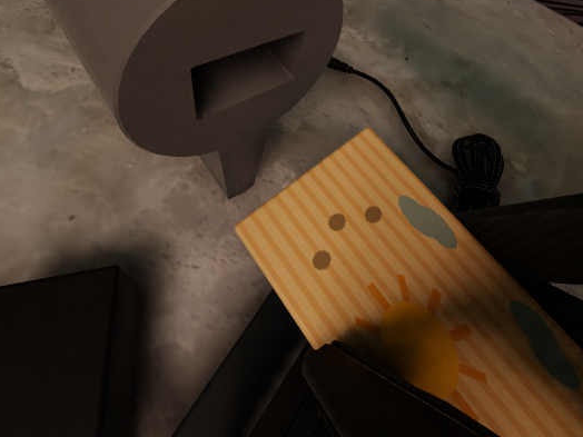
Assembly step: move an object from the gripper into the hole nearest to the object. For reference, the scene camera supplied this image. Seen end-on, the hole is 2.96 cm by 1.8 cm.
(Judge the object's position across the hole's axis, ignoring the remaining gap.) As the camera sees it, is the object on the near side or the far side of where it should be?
the near side

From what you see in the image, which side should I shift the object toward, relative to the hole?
The right

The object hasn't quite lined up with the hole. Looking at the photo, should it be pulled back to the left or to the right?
It should be pulled back to the right.

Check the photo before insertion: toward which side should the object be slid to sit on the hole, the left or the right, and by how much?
The right, 6 mm
